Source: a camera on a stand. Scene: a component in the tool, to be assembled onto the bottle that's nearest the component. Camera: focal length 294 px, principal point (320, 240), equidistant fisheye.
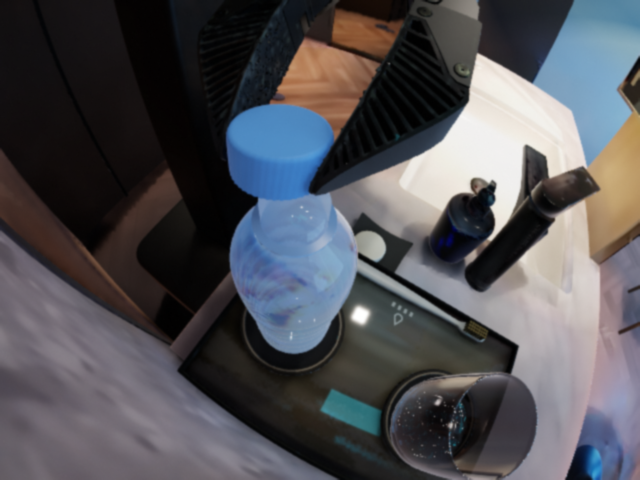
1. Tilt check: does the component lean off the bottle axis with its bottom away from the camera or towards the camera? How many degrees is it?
Towards, 6°
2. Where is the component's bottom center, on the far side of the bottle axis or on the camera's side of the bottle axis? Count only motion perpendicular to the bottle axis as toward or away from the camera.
Far side
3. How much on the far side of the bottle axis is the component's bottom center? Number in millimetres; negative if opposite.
+3
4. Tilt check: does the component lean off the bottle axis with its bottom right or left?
Left
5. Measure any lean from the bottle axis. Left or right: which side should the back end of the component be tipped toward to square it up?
Left
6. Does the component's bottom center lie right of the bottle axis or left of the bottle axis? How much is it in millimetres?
Left, 5 mm
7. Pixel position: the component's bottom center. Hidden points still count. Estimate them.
(278, 165)
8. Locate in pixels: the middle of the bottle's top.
(294, 200)
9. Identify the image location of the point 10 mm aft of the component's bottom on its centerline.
(280, 138)
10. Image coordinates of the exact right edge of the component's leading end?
(327, 167)
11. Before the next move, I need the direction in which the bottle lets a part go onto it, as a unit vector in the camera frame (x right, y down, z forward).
[-0.08, 0.51, 0.86]
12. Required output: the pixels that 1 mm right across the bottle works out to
2.9
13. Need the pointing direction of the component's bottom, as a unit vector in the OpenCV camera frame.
[-0.13, 0.59, 0.80]
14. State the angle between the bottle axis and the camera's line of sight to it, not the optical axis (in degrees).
38°
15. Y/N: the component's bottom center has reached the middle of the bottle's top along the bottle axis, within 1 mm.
No
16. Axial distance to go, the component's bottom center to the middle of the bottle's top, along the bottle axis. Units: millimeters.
15 mm
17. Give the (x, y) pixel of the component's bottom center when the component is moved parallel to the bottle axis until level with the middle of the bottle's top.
(279, 194)
